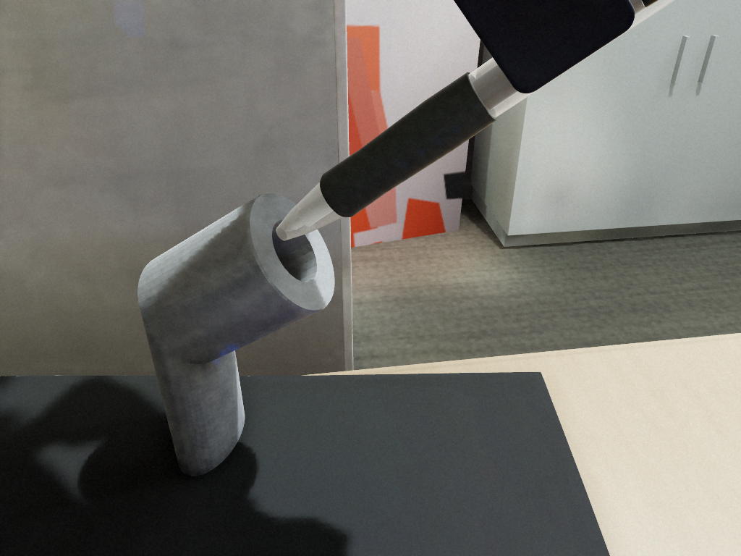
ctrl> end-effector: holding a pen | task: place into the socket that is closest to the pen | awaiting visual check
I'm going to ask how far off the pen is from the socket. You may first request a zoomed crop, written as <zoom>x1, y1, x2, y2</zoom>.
<zoom>180, 100, 420, 340</zoom>
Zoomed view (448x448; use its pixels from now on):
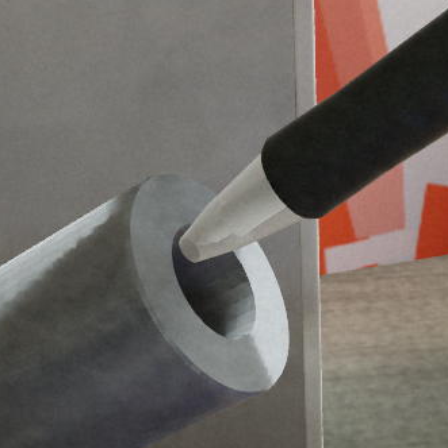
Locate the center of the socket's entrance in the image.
(215,281)
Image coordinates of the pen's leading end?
(189,250)
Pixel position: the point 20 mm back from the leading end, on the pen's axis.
(309,167)
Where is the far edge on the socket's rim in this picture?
(242,265)
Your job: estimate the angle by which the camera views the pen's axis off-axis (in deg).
58
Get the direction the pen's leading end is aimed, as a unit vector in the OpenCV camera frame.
[-0.77, 0.45, 0.45]
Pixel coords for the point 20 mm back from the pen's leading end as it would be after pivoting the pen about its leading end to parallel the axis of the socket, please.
(316,179)
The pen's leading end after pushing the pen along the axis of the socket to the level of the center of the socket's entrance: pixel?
(177,256)
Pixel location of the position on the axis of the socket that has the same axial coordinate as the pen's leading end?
(226,275)
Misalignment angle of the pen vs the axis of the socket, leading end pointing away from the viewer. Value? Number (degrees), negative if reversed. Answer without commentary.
1
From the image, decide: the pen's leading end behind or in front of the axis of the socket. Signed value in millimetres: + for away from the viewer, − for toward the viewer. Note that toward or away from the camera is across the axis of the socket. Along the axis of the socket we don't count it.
-5.0
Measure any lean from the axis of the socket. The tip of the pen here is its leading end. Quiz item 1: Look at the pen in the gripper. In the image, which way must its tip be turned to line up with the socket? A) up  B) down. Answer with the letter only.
A
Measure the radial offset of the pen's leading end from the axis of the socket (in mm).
7.2
